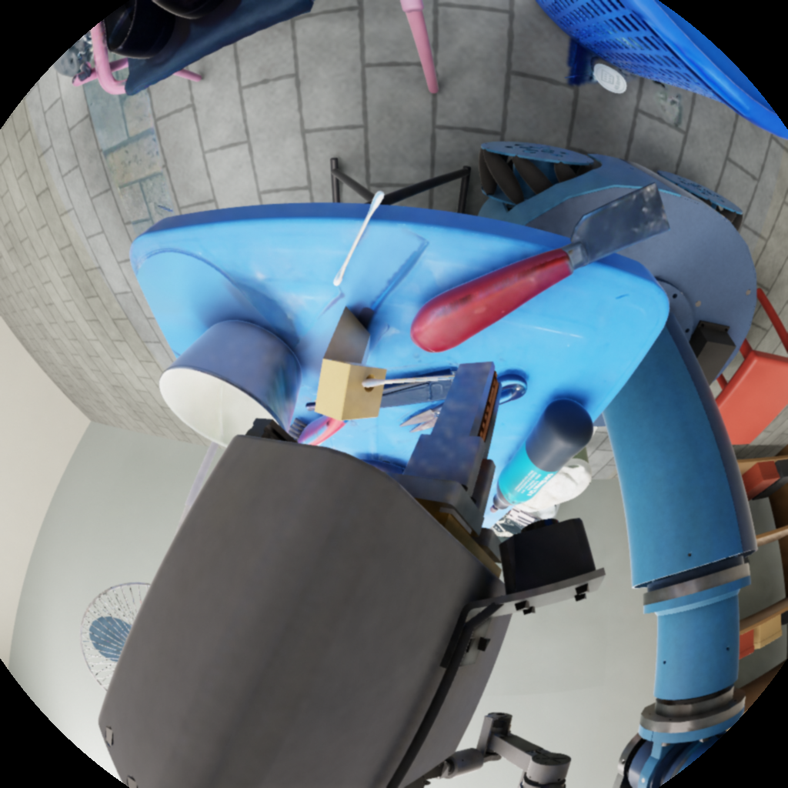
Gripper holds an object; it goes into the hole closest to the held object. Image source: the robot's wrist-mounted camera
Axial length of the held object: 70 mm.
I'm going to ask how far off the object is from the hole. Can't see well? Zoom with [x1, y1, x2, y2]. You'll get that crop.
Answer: [330, 360, 430, 460]
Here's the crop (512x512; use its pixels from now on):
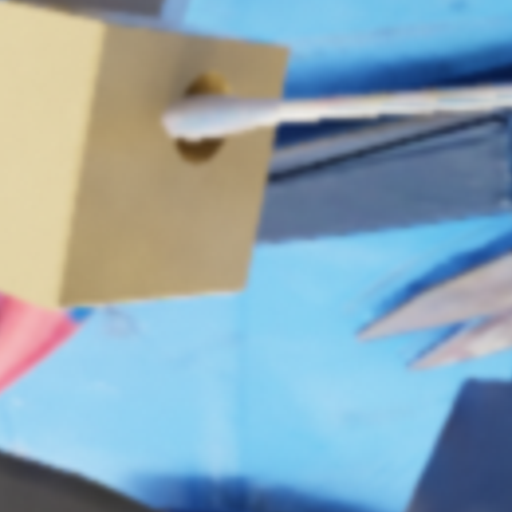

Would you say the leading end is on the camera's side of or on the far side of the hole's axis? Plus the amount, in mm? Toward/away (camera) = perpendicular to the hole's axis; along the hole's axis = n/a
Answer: Camera's side, 7.0 mm

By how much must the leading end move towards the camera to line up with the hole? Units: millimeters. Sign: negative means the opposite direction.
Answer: -7.0

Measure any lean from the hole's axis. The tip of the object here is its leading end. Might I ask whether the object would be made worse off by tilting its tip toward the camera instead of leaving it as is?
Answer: No

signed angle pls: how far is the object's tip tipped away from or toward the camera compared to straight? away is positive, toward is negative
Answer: +3°

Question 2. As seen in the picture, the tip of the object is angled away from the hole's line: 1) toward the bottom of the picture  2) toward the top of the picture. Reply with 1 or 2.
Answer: 1

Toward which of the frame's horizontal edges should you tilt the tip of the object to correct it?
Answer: Toward the top edge

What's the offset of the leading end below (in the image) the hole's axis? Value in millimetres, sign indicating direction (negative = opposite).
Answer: 1.1

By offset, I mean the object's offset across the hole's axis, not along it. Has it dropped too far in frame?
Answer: Yes

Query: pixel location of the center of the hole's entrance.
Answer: [204, 118]

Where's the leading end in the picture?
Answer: [167, 119]

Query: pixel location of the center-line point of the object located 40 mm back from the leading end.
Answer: [502, 93]

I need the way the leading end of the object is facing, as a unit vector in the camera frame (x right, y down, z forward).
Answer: [-0.84, 0.04, 0.55]

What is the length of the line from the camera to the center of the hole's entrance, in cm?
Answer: 18.4 cm

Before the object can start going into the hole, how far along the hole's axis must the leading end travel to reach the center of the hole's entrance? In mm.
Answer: 0.3 mm

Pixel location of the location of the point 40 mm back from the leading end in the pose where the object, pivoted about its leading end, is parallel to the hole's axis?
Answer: [499, 203]

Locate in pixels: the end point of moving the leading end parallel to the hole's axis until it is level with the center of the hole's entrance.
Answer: [165, 118]
